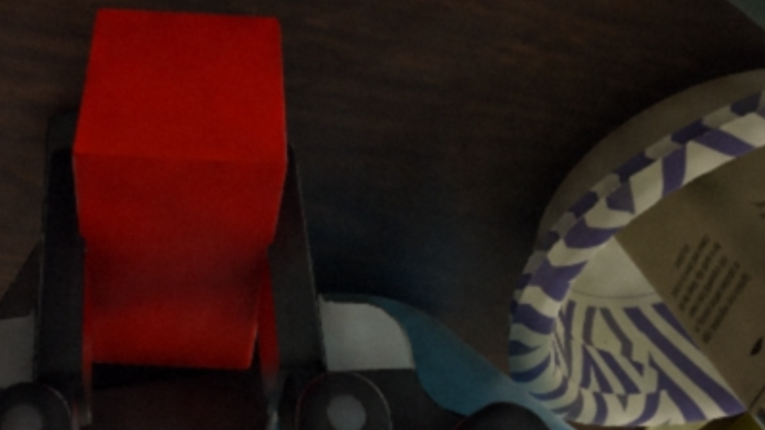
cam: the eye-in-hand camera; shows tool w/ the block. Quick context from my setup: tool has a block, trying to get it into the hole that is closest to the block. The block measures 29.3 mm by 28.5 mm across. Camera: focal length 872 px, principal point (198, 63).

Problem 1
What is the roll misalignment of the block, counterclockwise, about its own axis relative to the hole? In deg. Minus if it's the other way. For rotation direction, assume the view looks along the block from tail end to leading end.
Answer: -12.5
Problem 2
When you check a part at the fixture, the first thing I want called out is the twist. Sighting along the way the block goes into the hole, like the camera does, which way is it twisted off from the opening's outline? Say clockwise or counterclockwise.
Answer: clockwise
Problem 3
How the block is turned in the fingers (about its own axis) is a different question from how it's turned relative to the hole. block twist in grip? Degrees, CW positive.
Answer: +5.3°
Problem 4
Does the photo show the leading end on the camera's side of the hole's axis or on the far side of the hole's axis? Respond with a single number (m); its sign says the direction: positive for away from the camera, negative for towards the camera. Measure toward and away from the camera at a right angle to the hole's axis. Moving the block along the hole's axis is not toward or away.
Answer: 0.000
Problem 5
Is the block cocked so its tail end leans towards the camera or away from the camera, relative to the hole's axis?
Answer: towards
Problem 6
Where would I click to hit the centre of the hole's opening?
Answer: (150, 310)
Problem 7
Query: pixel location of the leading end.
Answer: (174, 295)
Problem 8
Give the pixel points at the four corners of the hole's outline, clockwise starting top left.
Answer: (67, 257), (209, 240), (242, 368), (80, 392)
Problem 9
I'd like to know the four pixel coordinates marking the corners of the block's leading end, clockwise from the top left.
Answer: (107, 226), (248, 233), (250, 372), (90, 364)
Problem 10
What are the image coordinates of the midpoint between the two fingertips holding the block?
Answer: (170, 173)
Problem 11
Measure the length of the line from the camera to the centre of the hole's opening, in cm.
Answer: 17.6 cm
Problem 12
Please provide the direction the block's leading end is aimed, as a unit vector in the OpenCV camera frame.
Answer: [-0.04, 0.71, 0.70]
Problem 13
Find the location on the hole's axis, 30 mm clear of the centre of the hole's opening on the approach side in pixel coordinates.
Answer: (153, 205)
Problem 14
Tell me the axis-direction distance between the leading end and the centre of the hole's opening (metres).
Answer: 0.005 m
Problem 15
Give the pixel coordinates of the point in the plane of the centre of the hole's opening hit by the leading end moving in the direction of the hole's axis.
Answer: (173, 311)
